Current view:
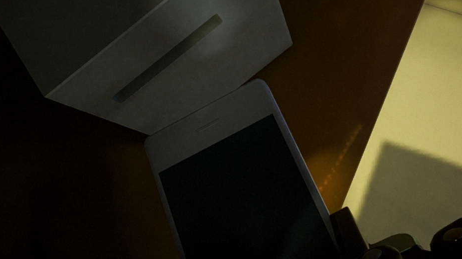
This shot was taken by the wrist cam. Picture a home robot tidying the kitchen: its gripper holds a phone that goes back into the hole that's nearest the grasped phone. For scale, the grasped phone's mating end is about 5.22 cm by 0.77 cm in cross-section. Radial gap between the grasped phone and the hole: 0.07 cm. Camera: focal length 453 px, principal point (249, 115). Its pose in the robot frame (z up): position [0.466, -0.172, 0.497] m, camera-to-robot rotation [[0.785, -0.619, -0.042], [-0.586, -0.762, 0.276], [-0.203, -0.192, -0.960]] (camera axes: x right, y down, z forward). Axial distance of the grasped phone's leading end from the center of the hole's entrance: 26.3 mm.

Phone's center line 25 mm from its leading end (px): (227, 167)
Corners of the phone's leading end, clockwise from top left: (142, 136), (260, 75), (265, 83), (152, 141)
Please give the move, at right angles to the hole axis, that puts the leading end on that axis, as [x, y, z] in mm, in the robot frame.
[0.2, 0.0, 0.2]
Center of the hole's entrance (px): (167, 59)
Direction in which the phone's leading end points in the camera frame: [-0.37, -0.83, 0.42]
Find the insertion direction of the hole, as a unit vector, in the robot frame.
[0.00, 1.00, 0.00]
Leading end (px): (204, 109)
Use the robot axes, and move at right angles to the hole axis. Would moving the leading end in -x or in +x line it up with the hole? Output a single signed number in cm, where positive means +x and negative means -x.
0.02
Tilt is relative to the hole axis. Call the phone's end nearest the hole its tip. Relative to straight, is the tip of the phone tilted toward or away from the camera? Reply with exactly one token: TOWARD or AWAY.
AWAY
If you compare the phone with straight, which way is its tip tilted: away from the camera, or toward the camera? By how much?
Away from the camera, 8 degrees
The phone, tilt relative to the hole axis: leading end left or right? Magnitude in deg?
13 degrees right
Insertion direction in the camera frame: [-0.59, -0.76, 0.28]
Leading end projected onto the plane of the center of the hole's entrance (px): (167, 59)
